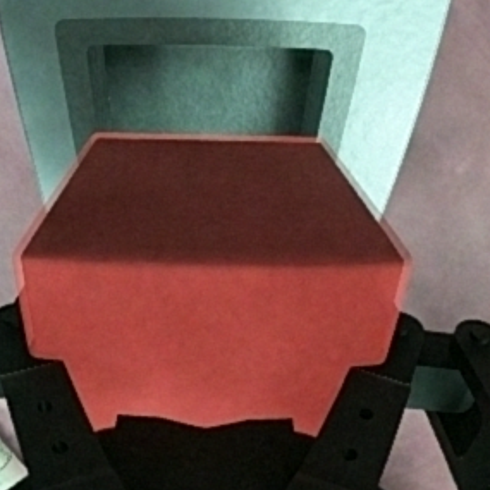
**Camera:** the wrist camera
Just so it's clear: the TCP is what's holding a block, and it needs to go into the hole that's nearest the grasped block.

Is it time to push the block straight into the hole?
Not yet. Swing the block's rear end 22 degrees away from the viewer, pivoting on its leading end. Shift the block 0.019 m toward the viewer. Then guide it straight in.

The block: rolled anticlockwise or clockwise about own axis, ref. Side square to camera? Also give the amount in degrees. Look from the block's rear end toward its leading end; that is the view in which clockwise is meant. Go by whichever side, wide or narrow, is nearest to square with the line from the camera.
Clockwise, 1 degree
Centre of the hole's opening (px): (207, 142)
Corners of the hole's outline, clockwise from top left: (85, 44), (334, 49), (299, 217), (109, 213)
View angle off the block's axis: 29 degrees
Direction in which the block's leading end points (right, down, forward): [0.07, -0.33, 0.94]
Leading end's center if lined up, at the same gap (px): (207, 199)
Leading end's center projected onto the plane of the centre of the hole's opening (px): (207, 183)
